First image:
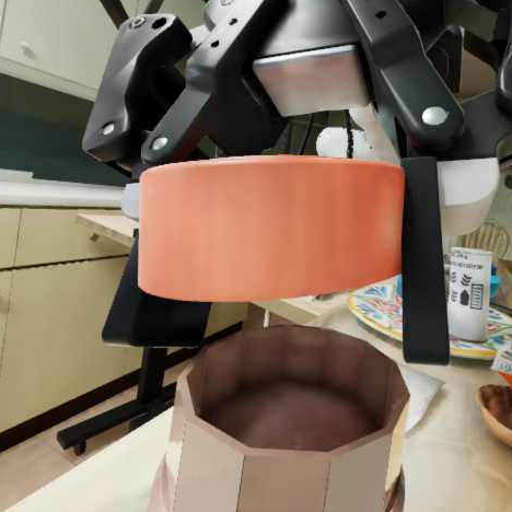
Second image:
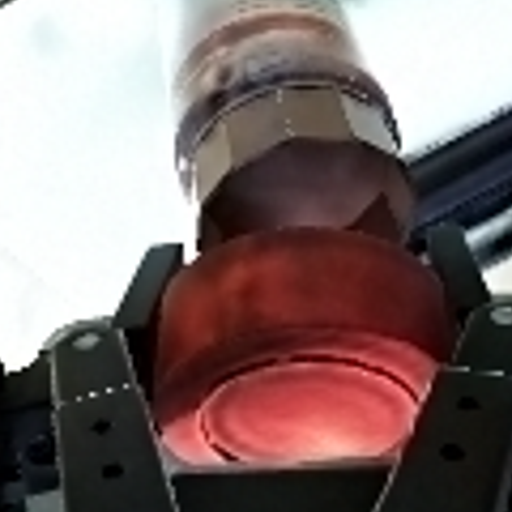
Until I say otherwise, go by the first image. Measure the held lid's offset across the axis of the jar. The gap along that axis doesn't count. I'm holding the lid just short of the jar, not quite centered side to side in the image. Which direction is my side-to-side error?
Leftward.
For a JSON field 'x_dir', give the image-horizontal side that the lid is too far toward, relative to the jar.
left
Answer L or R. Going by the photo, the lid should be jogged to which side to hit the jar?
R
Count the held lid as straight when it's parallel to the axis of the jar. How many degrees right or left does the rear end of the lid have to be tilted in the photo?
10° right.
